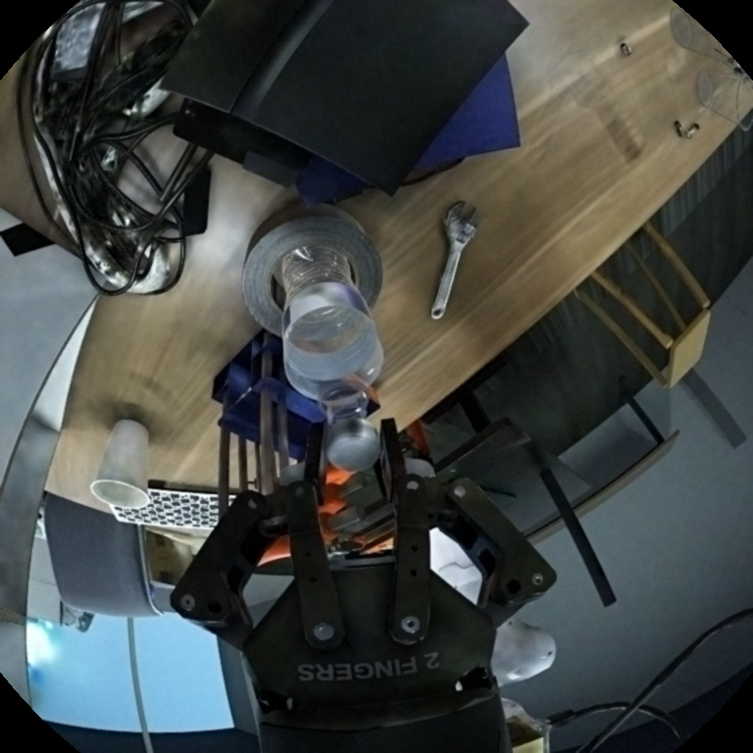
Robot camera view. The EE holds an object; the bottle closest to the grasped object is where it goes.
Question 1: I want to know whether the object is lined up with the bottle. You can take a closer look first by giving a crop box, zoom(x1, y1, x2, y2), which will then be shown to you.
zoom(290, 370, 390, 470)
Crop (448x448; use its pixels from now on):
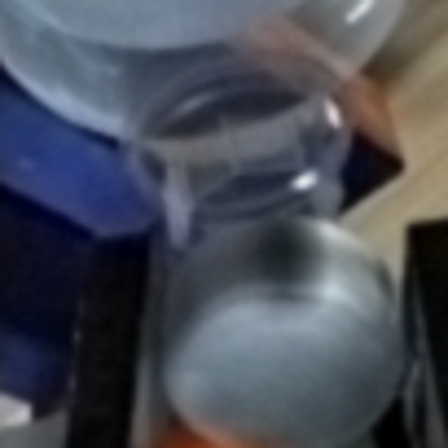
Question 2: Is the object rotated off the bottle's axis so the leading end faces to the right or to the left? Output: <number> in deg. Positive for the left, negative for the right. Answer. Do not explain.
-8
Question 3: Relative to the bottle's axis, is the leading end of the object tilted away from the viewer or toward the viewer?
Away
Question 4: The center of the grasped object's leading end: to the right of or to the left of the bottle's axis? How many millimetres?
Left, 0.2 mm
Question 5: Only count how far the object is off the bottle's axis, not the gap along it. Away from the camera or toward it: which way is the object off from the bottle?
toward
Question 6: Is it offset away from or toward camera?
Toward
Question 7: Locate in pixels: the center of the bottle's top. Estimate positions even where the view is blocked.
x=259, y=220
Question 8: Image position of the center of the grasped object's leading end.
x=280, y=308
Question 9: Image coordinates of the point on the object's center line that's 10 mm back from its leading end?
x=283, y=369
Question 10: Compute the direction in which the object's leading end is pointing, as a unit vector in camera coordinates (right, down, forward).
[-0.09, -0.51, 0.86]
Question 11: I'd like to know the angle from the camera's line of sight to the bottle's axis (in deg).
53°
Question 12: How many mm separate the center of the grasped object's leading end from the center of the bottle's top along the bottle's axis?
15.5 mm
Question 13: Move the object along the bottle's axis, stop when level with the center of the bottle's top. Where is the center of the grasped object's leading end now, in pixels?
x=253, y=203
